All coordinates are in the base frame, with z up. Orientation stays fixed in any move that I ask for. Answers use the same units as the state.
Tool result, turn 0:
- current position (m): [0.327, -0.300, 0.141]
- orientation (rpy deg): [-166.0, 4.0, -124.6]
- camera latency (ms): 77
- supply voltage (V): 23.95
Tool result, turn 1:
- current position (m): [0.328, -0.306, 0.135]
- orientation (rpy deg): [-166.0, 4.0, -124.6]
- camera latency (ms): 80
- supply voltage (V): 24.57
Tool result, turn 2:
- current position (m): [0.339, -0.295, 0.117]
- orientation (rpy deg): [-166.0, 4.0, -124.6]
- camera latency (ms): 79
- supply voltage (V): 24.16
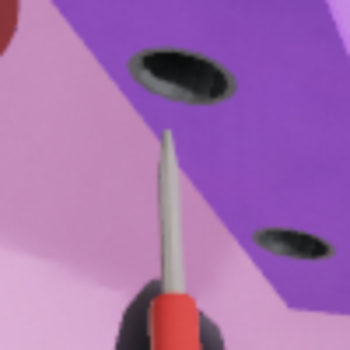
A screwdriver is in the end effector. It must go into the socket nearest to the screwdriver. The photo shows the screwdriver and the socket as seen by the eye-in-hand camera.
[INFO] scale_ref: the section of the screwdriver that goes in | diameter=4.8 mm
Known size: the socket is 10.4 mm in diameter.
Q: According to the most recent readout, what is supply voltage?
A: 24.16 V
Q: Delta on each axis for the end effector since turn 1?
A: [0.011, 0.011, -0.018]
